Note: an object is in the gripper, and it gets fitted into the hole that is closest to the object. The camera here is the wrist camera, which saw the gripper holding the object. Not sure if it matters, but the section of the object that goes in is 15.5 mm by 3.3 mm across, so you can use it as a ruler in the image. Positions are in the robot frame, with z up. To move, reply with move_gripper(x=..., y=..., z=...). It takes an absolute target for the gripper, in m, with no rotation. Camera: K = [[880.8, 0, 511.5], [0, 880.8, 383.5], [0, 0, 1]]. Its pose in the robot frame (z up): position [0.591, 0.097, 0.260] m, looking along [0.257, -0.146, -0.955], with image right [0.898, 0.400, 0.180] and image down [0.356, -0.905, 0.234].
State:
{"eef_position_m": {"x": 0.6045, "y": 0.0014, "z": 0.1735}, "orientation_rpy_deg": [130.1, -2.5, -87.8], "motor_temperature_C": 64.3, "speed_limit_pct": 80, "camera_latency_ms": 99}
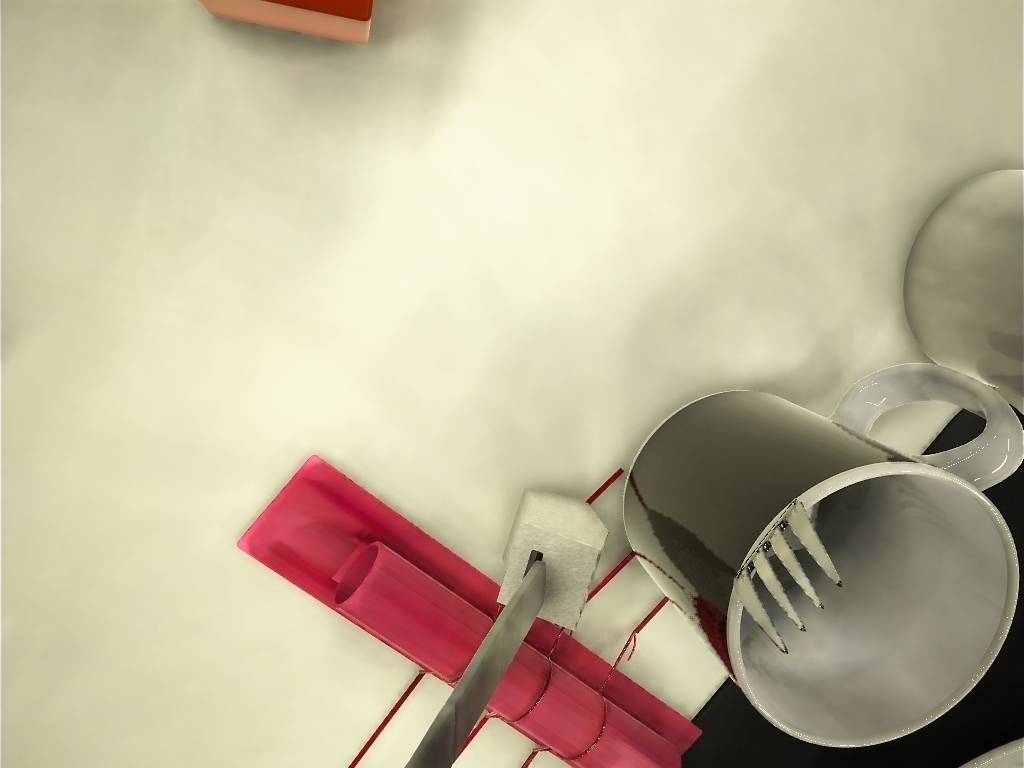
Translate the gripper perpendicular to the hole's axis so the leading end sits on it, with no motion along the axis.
move_gripper(x=0.6010, y=0.0015, z=0.1719)
